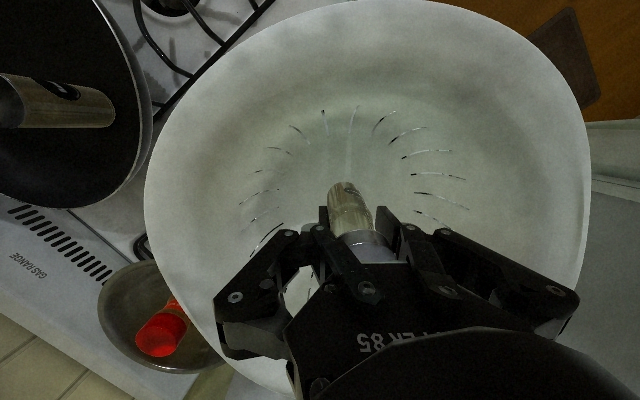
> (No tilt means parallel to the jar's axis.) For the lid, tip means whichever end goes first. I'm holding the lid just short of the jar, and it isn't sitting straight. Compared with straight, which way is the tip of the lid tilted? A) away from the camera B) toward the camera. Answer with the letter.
B
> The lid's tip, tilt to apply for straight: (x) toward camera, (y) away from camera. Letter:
y
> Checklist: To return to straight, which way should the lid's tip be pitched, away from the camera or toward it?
The tip should be pitched 12° away from the camera.
